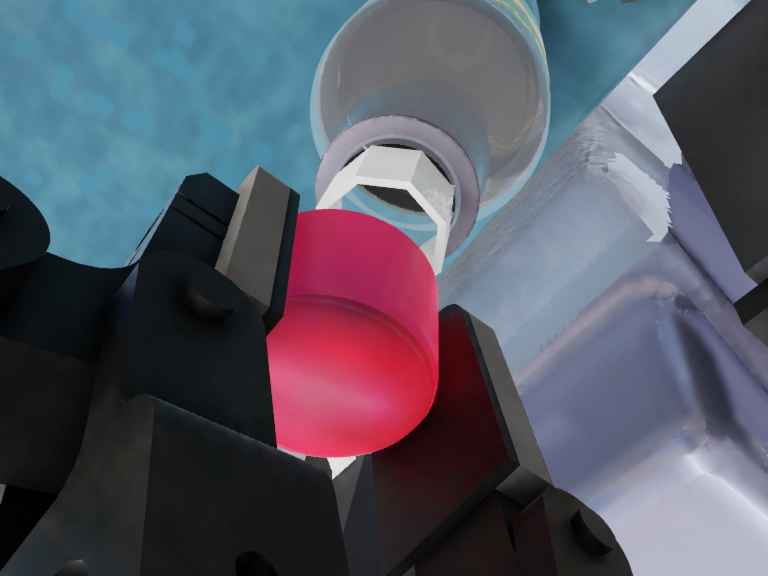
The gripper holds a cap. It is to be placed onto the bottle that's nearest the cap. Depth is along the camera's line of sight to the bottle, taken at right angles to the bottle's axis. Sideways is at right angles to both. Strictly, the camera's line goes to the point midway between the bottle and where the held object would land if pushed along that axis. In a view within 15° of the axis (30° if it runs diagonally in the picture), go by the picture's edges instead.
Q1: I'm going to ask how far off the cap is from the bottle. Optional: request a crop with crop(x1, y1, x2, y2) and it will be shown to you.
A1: crop(250, 30, 610, 390)
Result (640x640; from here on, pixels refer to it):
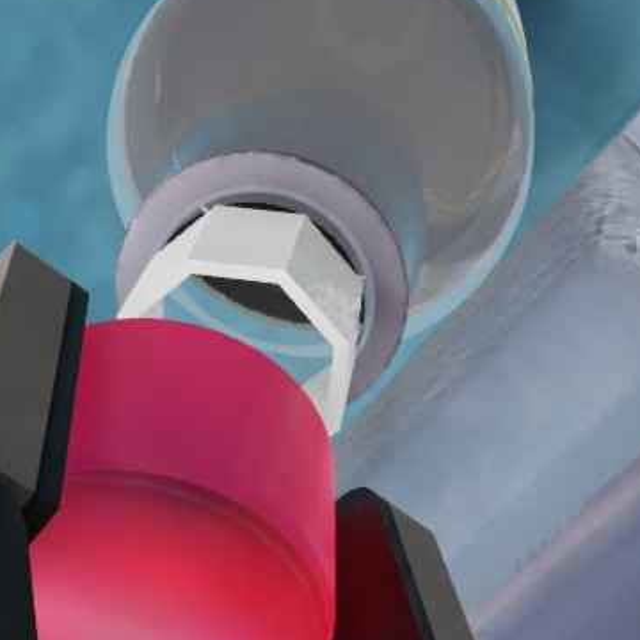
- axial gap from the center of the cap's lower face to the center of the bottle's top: 23.3 mm

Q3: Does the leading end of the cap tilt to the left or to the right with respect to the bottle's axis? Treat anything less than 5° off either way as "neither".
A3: left
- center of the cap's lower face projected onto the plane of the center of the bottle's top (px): (206, 356)
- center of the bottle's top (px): (229, 373)
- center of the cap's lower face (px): (154, 472)
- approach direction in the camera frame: [0.16, -0.48, 0.86]
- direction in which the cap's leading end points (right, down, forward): [0.06, -0.60, 0.80]

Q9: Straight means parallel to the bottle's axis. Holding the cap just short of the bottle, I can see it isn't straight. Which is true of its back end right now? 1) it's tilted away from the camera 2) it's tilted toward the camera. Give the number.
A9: 1
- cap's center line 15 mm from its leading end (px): (133, 594)

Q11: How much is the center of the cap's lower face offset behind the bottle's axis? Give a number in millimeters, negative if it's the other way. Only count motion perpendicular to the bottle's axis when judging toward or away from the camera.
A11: -0.8

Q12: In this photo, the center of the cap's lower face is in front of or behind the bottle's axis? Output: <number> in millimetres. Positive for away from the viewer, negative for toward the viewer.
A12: -0.8
